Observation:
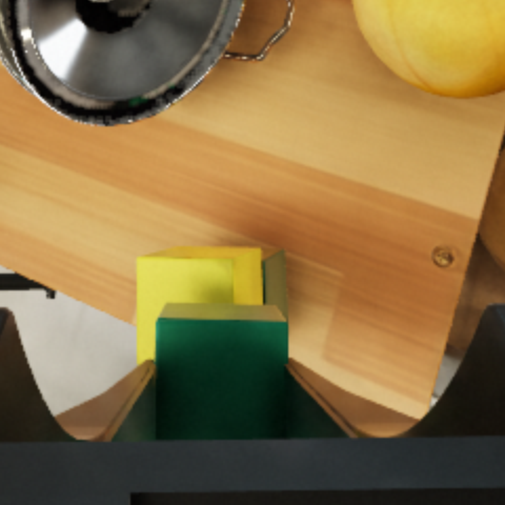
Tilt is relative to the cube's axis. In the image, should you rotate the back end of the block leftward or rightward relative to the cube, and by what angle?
Leftward, 20°
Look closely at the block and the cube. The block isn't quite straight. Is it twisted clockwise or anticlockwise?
clockwise
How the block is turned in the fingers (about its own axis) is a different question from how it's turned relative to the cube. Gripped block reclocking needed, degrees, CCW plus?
+2°
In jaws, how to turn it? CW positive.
-2°
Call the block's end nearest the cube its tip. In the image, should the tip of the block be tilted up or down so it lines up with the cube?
up
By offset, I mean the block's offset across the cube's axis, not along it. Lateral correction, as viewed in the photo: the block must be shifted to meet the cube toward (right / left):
Left
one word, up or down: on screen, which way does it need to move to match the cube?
up
